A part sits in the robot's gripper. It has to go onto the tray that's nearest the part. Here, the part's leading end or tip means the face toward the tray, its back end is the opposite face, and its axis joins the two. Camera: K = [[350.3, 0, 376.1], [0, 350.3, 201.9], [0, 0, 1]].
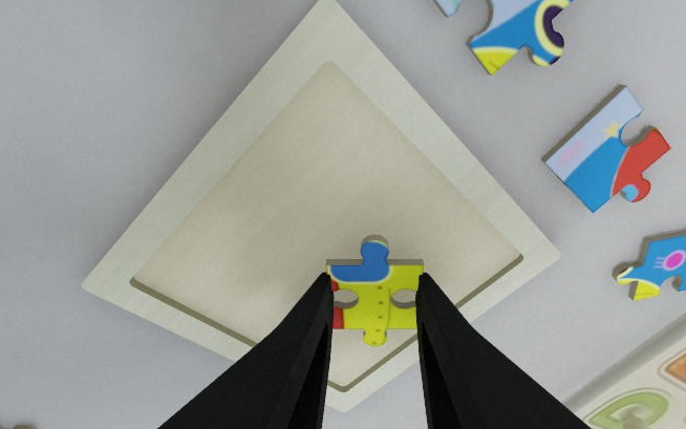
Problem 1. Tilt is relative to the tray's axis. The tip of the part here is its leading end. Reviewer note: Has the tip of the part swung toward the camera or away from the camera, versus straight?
The tip has swung 4° toward the camera.

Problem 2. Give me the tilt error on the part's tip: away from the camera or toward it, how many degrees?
Toward the camera, 4°

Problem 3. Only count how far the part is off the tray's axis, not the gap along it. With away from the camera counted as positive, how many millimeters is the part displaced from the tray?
9.0 mm

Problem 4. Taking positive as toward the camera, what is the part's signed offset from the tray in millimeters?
-9.0 mm

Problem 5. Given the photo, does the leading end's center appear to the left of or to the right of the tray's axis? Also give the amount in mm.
right, 10.7 mm

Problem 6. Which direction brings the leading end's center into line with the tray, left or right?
left

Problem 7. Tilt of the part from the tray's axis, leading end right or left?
right

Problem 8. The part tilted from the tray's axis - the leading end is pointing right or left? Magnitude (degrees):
right, 7 deg

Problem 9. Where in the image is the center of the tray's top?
(338, 265)

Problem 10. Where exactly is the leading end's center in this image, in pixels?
(374, 293)

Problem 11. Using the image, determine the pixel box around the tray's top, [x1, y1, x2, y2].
[129, 54, 523, 388]

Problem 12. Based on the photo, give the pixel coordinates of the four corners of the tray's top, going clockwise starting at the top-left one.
(329, 54), (523, 254), (343, 388), (129, 277)

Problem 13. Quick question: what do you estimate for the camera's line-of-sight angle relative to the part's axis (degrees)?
47 deg

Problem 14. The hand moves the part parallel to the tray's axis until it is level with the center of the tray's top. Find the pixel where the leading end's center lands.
(373, 282)

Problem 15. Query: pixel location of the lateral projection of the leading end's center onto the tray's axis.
(338, 275)
